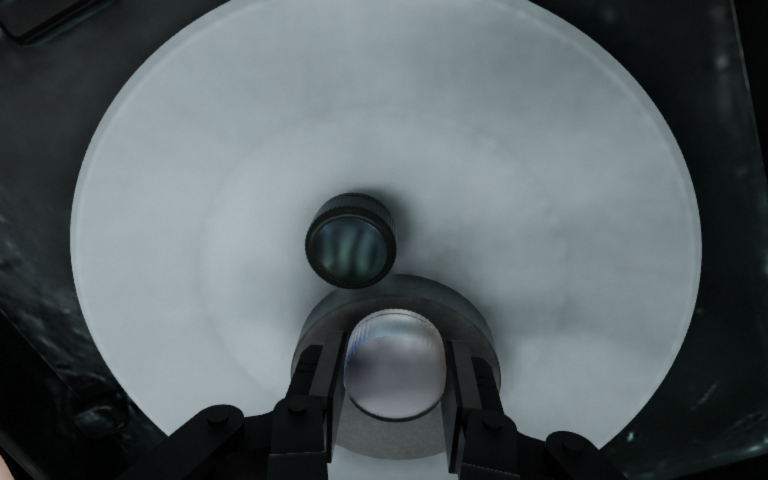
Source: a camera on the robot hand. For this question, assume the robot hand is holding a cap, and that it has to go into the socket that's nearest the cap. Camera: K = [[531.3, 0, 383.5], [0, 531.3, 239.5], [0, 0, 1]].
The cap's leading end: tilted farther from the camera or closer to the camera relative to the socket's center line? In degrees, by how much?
0 degrees
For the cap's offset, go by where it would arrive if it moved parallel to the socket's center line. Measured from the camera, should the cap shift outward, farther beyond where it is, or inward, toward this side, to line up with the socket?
Outward
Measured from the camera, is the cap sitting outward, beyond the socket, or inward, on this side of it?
Inward
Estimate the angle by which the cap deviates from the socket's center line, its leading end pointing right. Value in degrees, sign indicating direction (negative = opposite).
0
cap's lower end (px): (395, 347)
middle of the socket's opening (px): (394, 385)
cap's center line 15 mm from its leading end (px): (394, 377)
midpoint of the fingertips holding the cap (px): (395, 370)
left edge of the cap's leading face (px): (348, 345)
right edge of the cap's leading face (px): (443, 350)
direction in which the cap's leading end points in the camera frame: [0.05, -0.43, 0.90]
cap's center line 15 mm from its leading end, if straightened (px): (394, 377)
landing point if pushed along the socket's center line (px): (395, 342)
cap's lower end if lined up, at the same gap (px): (394, 390)
